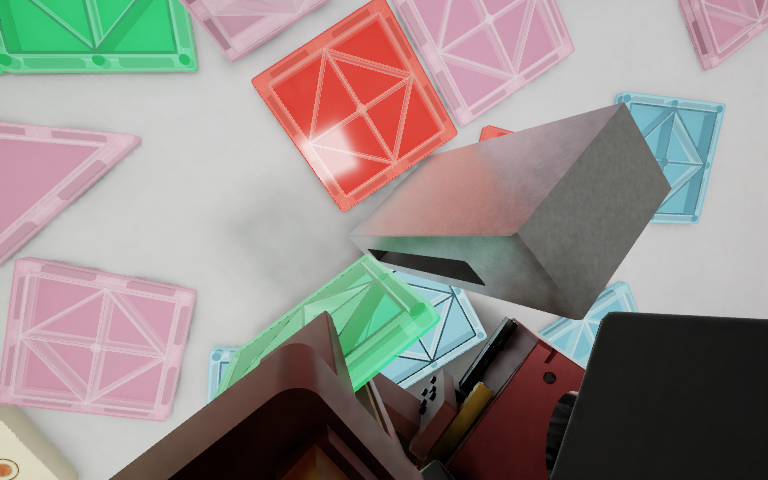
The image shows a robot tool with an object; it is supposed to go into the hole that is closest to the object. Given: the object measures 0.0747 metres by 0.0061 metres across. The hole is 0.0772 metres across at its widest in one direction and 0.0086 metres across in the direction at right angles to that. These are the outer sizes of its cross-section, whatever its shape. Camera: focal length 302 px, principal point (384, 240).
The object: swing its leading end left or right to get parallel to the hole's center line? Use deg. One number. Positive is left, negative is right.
+10
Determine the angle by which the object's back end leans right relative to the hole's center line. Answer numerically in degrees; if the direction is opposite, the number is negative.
-10
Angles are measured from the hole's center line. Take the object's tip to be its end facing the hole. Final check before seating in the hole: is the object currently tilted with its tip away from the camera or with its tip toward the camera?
It is tilted with its tip 5° toward the camera.
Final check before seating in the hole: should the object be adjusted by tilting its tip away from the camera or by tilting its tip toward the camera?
It should be adjusted by tilting its tip 5° away from the camera.
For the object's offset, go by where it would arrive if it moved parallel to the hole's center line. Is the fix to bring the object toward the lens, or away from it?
Toward the lens, 5.9 mm.
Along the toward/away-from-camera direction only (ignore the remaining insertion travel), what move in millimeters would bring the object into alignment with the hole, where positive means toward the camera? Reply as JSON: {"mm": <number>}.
{"mm": 5.9}
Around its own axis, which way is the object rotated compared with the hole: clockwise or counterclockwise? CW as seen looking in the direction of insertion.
clockwise
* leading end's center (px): (393, 275)
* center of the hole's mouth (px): (406, 261)
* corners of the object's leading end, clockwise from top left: (367, 252), (431, 301), (443, 319), (374, 262)
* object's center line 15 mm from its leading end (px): (360, 301)
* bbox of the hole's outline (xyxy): [366, 248, 487, 286]
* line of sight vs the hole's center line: 76 degrees
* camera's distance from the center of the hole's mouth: 10.6 cm
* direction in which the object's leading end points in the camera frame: [0.79, -0.59, 0.14]
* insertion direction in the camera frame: [0.67, -0.70, 0.24]
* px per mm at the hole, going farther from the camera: 0.7
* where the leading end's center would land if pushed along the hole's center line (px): (404, 264)
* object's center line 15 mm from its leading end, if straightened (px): (365, 306)
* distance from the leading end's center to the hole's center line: 5.9 mm
